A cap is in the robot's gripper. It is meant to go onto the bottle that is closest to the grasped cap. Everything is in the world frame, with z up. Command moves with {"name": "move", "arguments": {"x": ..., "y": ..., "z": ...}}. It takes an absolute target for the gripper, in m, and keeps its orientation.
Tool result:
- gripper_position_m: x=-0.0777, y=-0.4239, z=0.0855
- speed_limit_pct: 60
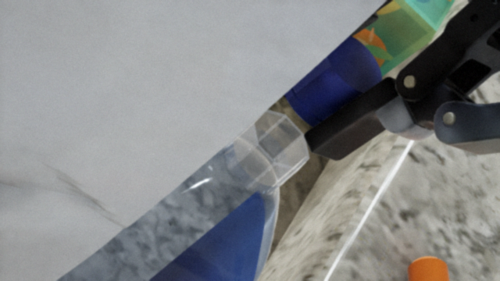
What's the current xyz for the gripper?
x=-0.0777, y=-0.4239, z=0.0855

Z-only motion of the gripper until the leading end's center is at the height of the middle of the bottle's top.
{"name": "move", "arguments": {"x": -0.0777, "y": -0.4239, "z": 0.0590}}

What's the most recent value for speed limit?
60%
